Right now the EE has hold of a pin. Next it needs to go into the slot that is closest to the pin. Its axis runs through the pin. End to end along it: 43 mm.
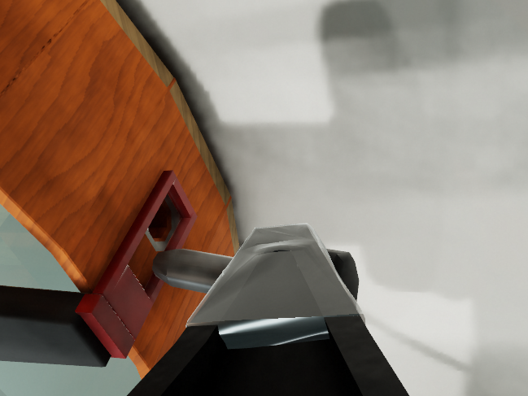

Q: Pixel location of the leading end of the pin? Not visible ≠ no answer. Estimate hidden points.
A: (158,263)
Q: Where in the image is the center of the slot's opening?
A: (161,240)
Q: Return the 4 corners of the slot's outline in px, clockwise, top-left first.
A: (172,188), (188,218), (149,295), (129,265)
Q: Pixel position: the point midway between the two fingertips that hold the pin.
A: (300,256)
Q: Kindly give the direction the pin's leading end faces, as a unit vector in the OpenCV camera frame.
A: [-0.87, -0.12, 0.48]
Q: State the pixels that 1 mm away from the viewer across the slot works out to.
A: 2.4
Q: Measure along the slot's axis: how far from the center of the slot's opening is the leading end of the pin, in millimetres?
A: 4.8 mm
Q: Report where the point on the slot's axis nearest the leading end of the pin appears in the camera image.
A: (178,239)
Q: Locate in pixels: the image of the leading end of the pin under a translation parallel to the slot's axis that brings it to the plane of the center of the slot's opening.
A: (140,263)
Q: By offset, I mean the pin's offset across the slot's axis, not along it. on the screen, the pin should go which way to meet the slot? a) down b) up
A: b
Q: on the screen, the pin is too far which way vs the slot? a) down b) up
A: a
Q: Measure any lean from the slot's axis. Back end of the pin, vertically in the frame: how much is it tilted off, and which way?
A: 9°, down
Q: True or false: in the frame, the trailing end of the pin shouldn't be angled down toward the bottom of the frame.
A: True
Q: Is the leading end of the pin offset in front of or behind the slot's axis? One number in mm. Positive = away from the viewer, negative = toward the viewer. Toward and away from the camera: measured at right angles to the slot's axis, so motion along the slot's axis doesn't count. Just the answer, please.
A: -8.1
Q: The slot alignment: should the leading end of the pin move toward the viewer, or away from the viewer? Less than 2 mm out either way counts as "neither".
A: Away
